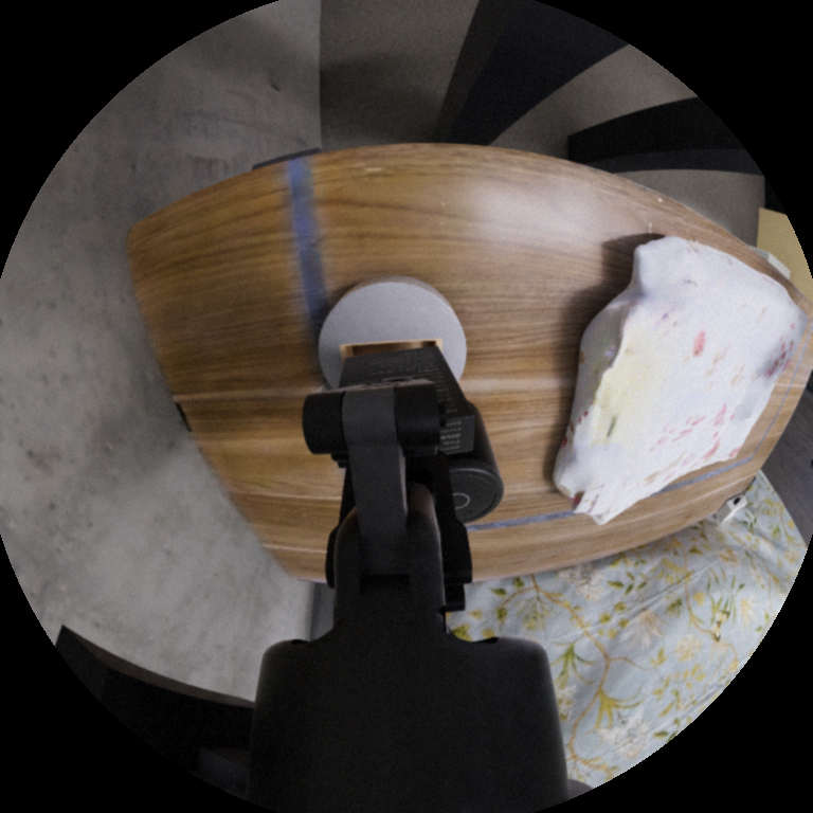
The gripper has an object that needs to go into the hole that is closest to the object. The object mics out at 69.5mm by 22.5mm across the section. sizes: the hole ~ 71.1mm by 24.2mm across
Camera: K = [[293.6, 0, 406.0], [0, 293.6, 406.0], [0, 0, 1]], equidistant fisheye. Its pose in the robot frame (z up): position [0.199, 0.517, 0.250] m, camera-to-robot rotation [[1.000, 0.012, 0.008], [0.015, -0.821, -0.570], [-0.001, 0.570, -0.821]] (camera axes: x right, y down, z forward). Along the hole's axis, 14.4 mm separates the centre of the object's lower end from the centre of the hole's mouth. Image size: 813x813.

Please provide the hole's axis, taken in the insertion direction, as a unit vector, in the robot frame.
[0.00, 0.00, -1.00]
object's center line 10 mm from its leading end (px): x=393, y=370
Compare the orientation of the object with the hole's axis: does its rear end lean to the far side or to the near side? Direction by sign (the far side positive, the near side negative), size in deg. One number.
-2.9
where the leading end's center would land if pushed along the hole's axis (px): x=393, y=356
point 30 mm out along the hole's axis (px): x=389, y=375
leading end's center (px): x=392, y=364
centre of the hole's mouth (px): x=391, y=356
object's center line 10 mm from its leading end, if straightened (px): x=392, y=371
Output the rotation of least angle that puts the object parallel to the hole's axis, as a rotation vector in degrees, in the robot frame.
[2, -6, 0]
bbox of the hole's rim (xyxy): [345, 340, 436, 373]
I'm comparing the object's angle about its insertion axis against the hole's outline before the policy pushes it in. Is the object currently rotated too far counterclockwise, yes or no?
Yes.
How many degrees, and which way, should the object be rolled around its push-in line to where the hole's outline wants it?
1.7° clockwise.
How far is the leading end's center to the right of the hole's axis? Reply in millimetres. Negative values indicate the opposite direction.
1.7
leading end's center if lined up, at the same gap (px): x=390, y=365
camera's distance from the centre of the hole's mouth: 23.3 cm
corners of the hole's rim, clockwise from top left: x=345, y=346, x=436, y=340, x=436, y=368, x=349, y=373
